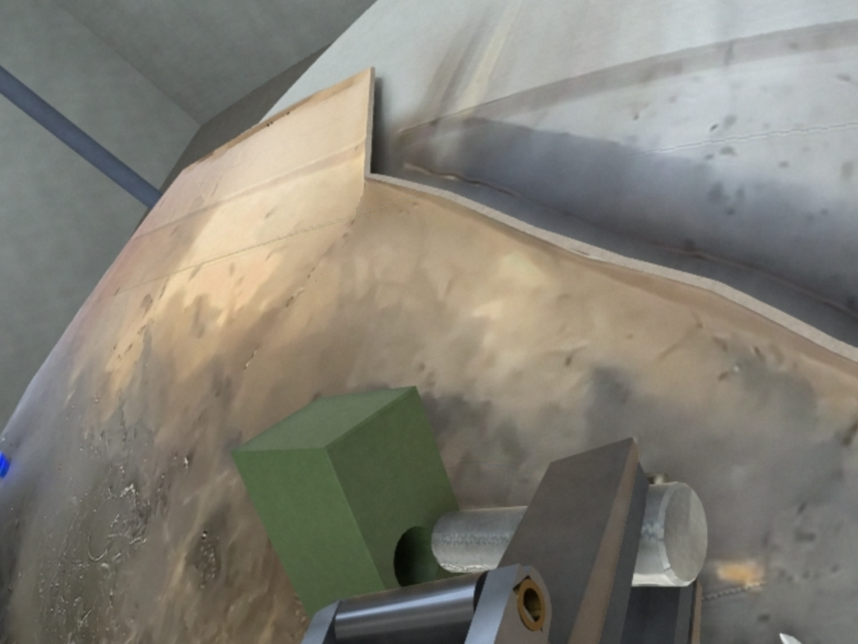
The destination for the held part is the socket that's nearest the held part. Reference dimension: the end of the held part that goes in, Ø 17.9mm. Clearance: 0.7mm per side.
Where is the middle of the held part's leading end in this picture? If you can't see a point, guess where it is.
(453, 541)

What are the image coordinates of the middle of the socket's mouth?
(416, 560)

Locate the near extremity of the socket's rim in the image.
(393, 558)

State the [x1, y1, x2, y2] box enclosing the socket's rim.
[393, 526, 438, 593]

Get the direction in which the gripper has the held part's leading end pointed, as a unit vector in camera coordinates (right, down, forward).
[-0.71, 0.15, 0.69]

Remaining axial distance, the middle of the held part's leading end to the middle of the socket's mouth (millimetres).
3.7 mm

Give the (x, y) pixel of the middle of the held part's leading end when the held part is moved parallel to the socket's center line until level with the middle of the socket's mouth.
(443, 541)

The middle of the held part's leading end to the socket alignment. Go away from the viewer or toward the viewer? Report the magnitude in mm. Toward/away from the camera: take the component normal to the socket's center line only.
Toward, 11.0 mm

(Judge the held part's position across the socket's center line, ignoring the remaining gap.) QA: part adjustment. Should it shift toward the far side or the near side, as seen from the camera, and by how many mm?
Near side, 11.0 mm

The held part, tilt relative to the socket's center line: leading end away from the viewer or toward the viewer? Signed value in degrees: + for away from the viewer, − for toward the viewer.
10

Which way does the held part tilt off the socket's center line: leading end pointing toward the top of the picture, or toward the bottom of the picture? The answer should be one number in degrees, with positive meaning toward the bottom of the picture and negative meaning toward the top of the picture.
3

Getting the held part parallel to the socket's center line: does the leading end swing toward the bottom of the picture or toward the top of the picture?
Up
